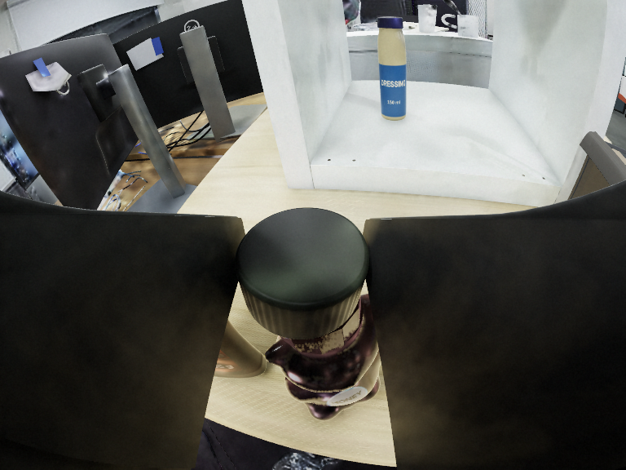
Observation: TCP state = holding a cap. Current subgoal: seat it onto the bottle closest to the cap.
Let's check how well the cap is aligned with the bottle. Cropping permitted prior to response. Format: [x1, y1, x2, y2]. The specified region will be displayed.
[190, 210, 410, 430]
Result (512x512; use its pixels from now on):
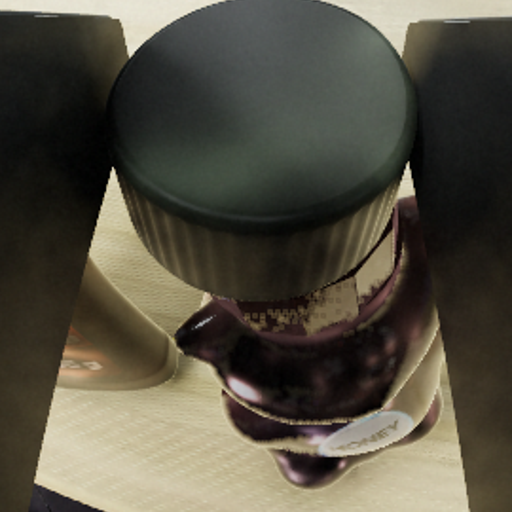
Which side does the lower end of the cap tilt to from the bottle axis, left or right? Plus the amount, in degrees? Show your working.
Lower end at (261, 176)
20 mm back along its center line: (258, 88)
If it were straight, that would be at (231, 83)
The difference has a component of 24.2 px right
At about 8.49 px/mm, that's 24.2 / 8.49 = 2.9 mm
Its rear end leans asin(2.9 / 20) = 8° that way, so its lower end points left
Final answer: left, 8 degrees
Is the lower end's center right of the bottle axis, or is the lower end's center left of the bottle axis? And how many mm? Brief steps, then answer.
Lower end at (261, 176), bottle at (282, 194)
Gap along the axis ≈ 5.4 mm
Pushed straight on, it lands at (268, 195)
Its miss has a component of 14.4 px left
Scale that way ≈ 6.74 px/mm
Offset = 14.4 / 6.74 = 2.1 mm
Final answer: left, 2.1 mm
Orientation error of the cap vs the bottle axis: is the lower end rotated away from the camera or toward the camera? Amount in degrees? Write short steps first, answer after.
If it were straight, the cap would be seen about 35° from end-on
It's seen about 31° from end-on
Its rear end leans 35 - 31 = 4° toward the camera, so its lower end points away from the camera
Final answer: away, 4 degrees
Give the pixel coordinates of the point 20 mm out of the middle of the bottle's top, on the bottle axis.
(258, 110)
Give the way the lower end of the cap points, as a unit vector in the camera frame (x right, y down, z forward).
[-0.01, 0.66, 0.75]
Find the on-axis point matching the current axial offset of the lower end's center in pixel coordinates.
(276, 174)
